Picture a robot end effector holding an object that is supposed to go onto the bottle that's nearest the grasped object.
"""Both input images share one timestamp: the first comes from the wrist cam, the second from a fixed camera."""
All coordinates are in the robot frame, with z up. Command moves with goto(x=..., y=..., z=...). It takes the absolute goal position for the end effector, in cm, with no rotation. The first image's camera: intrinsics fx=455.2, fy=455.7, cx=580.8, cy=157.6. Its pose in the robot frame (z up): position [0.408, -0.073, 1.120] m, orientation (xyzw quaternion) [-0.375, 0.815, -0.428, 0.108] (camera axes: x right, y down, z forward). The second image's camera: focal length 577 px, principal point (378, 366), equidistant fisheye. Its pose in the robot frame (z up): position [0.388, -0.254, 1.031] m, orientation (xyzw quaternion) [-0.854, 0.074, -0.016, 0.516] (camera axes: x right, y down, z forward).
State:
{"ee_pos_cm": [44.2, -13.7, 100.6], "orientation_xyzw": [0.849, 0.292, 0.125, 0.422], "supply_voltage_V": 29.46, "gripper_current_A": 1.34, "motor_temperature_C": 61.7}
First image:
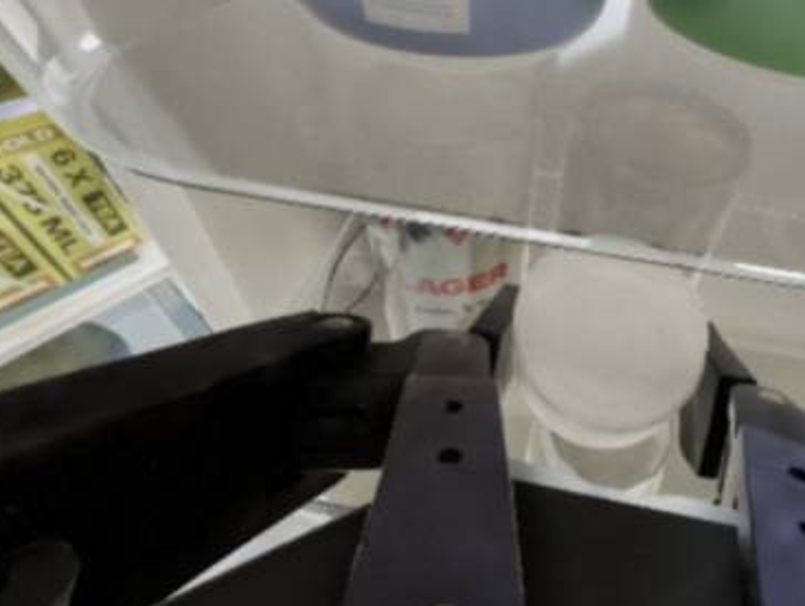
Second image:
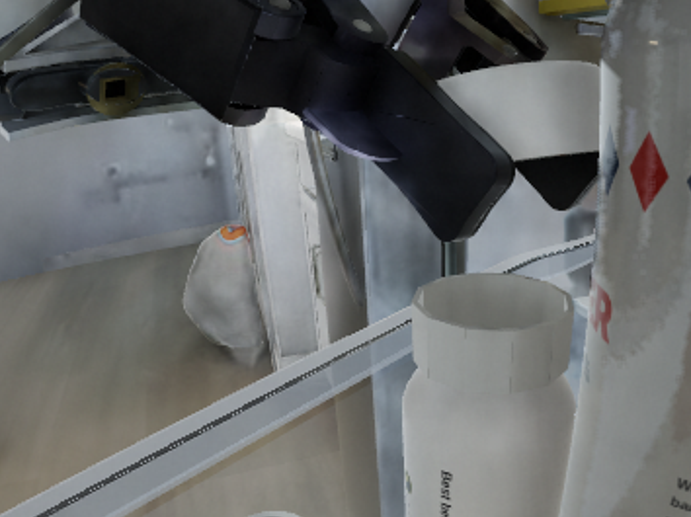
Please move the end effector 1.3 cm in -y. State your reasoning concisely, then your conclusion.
Now at [44.2, -13.7, 100.6]
Move by [0.0, -1.3, 0.0]
x: 44.2 + 0.0 = 44.2
y: -13.7 - 1.3 = -15.0
z: 100.6 + 0.0 = 100.6
Final answer: goto(x=44.2, y=-15.0, z=100.6)
